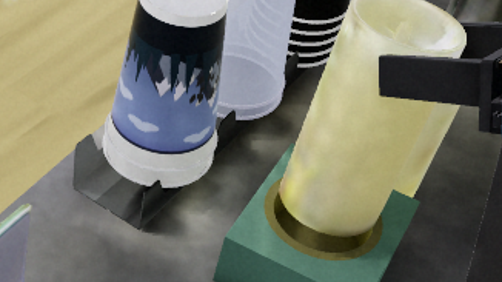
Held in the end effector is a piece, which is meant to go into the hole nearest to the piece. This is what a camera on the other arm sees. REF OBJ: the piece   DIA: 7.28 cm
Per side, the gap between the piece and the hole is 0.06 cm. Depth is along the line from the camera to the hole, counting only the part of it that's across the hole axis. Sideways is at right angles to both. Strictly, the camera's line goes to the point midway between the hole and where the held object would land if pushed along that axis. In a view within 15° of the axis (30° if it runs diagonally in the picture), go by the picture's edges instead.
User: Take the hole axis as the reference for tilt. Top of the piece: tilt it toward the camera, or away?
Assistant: Toward

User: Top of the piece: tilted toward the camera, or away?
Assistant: Away

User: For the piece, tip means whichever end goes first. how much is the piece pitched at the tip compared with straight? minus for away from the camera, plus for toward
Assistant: +8°

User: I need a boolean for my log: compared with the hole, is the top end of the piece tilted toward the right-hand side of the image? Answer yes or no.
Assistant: yes
